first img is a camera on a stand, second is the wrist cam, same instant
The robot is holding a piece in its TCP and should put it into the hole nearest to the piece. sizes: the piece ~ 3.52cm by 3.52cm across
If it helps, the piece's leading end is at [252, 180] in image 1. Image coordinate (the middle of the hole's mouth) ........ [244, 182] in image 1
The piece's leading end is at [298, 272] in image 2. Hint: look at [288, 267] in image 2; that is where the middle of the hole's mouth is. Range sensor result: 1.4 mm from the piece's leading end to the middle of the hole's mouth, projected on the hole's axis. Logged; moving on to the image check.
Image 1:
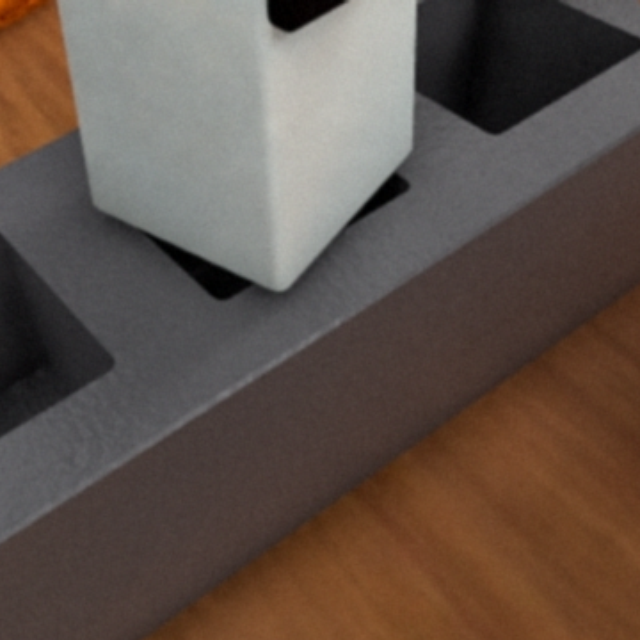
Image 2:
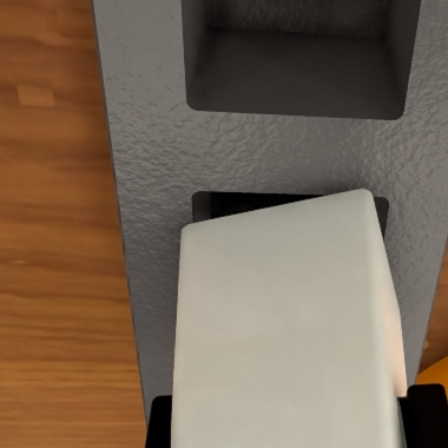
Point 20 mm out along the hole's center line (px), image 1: [235, 61]
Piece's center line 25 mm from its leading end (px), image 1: [240, 21]
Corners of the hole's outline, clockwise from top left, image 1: [85, 179], [264, 84], [415, 186], [220, 304]
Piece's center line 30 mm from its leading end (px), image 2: [301, 399]
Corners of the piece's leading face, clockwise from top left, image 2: [179, 223], [370, 183], [400, 314], [237, 346]
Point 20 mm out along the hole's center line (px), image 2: [289, 344]
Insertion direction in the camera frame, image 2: [-0.10, -0.62, 0.78]
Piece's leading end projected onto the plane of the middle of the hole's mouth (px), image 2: [297, 267]
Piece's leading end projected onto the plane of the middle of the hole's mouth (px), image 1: [252, 187]
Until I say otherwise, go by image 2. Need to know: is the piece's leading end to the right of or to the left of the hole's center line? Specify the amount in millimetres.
Right, 1.8 mm
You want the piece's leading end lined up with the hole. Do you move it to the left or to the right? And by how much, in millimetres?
Left, 1.8 mm
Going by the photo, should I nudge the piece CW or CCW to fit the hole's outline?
Nudge it 17° CW.
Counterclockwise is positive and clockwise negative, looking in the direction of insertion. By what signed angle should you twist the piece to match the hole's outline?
-17°
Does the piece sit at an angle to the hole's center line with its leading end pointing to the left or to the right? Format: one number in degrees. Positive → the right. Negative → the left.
0
